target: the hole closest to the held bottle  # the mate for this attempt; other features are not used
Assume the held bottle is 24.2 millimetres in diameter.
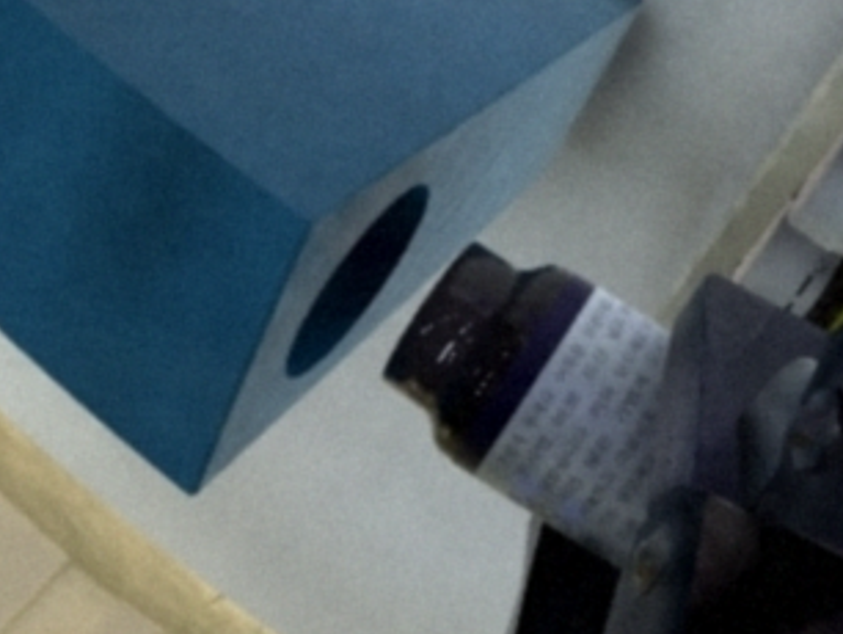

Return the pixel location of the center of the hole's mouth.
[359, 282]
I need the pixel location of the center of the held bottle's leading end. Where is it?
[429, 311]
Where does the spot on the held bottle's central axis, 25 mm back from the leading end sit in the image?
[627, 439]
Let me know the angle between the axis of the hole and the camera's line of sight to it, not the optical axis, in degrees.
78 deg
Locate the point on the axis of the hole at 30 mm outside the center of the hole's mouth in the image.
[570, 429]
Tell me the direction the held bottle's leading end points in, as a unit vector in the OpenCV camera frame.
[-0.84, -0.53, 0.11]
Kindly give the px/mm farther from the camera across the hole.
1.7
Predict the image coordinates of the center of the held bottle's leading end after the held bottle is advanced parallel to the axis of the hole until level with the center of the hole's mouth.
[354, 257]
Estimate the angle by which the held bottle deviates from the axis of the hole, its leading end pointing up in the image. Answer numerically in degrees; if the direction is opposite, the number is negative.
-1
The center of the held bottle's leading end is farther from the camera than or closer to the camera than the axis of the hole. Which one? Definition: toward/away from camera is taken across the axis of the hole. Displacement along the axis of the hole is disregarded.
closer
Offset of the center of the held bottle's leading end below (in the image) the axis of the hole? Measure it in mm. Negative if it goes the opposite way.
-1.9
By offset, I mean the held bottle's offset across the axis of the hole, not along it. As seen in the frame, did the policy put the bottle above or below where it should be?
Above
